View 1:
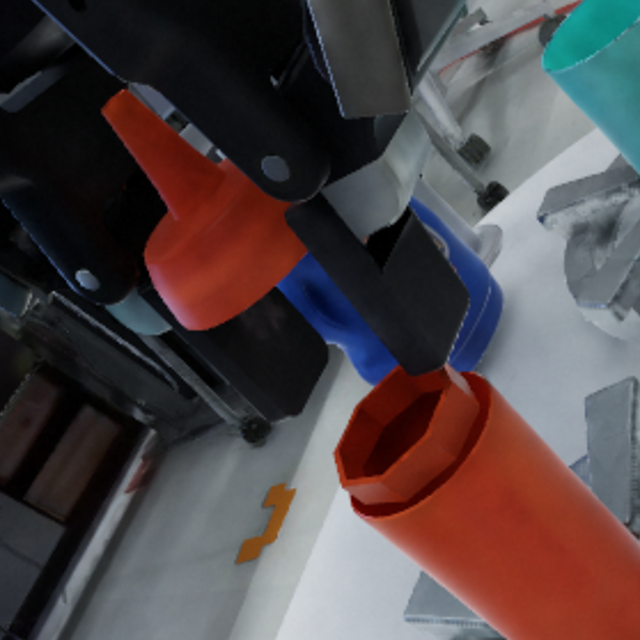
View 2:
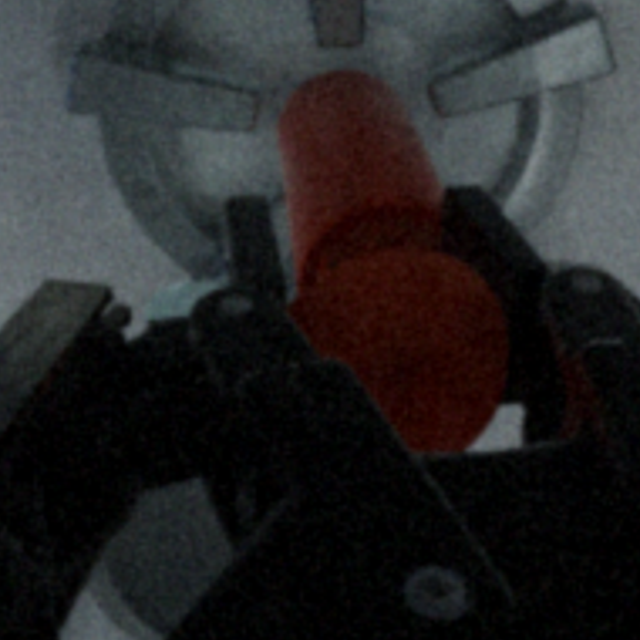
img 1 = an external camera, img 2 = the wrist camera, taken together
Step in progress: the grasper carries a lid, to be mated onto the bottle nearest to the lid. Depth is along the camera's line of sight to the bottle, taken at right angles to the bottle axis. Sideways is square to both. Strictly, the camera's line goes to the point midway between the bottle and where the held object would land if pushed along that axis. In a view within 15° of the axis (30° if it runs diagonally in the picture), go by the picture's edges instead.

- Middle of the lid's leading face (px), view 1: x=258, y=254
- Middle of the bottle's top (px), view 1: x=390, y=419
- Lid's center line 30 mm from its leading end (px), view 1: x=117, y=118
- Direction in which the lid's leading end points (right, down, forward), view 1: [0.58, 0.58, 0.57]
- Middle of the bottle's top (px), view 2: x=392, y=305
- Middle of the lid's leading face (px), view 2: x=388, y=349
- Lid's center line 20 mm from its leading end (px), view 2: x=416, y=441
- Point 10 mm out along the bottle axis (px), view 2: x=397, y=337
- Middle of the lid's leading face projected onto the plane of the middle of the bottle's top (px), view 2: x=369, y=235
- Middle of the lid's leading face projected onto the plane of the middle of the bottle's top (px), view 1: x=390, y=367
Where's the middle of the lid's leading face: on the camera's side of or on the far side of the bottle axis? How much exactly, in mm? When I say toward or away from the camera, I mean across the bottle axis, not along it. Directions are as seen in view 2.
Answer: Camera's side, 15 mm
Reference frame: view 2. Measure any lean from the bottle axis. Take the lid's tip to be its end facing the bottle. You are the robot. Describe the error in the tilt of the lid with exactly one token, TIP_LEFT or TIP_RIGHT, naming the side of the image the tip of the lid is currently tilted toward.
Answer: TIP_LEFT
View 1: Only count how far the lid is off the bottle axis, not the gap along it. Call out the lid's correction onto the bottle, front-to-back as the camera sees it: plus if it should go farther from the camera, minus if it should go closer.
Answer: -14 mm
